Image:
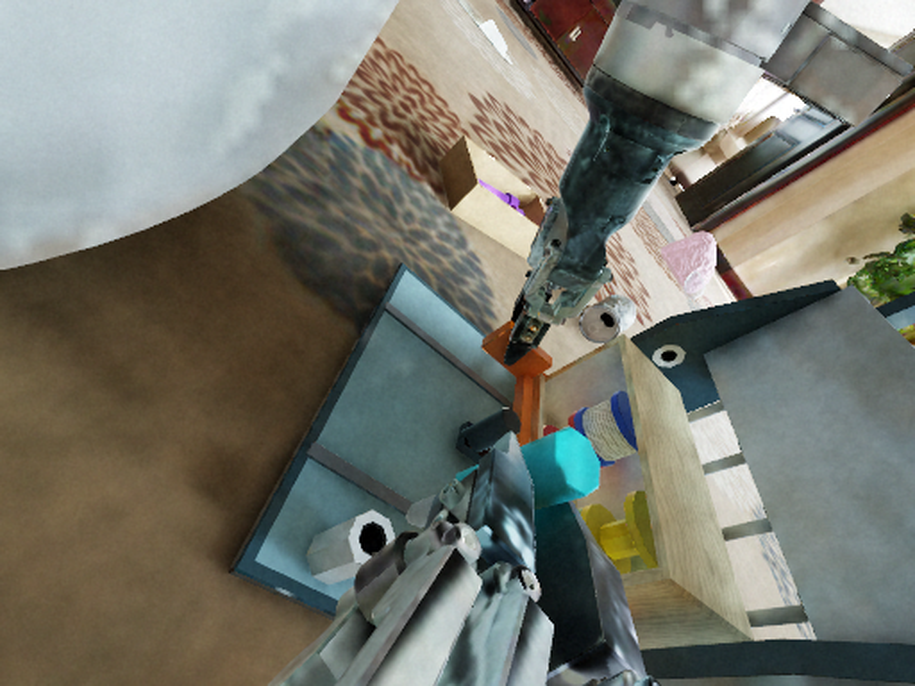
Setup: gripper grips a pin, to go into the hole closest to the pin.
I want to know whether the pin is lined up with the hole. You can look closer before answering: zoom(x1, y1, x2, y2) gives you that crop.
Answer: zoom(290, 420, 470, 600)
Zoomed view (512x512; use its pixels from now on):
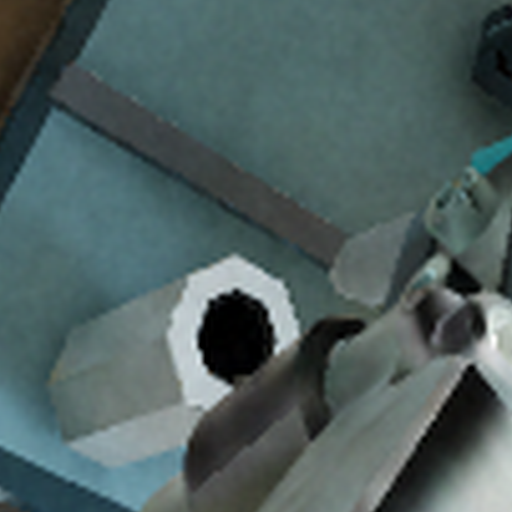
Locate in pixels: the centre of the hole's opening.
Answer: (237, 338)
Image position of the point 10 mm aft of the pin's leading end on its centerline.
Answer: (384, 262)
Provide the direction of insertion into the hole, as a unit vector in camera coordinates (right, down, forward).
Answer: [-0.67, 0.48, 0.56]
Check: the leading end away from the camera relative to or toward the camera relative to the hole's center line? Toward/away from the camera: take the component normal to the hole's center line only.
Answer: away
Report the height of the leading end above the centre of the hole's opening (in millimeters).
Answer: 24.2 mm
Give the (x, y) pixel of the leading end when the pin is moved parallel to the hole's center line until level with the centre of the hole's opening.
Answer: (248, 315)
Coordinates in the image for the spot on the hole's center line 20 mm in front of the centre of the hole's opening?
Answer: (317, 306)
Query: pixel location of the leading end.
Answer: (346, 275)
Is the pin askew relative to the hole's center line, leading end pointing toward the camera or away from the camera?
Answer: away
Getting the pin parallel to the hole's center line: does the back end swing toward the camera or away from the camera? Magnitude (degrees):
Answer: away, 9°
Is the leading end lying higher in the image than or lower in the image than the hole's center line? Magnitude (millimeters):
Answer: higher, 2.3 mm
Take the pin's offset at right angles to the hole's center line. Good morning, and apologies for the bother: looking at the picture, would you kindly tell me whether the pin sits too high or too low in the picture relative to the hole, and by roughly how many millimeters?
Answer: Too high, by 2.3 mm
